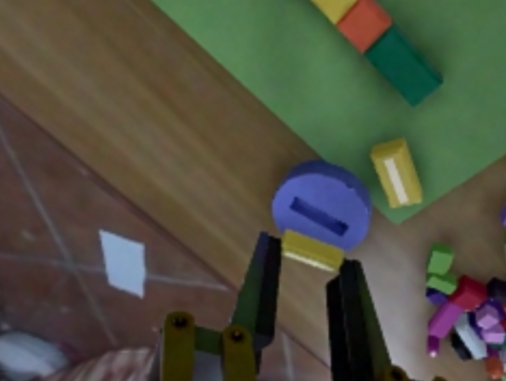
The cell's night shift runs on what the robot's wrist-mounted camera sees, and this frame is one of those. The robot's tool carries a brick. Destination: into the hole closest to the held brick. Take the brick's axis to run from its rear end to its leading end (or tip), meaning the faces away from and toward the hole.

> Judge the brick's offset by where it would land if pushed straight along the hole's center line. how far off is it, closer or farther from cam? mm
farther, 5.2 mm

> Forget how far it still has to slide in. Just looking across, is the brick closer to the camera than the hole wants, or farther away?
farther away

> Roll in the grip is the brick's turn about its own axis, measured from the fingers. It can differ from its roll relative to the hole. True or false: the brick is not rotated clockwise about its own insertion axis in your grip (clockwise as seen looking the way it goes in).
False

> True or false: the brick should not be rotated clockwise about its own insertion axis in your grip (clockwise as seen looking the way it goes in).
True

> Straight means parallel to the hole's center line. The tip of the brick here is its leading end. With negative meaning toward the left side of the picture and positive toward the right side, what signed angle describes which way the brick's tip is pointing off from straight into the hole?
-9°

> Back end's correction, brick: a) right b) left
b

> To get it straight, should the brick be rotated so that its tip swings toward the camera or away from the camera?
Away from the camera

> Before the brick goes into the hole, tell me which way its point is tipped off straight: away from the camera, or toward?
Toward

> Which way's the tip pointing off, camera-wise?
Toward the camera.
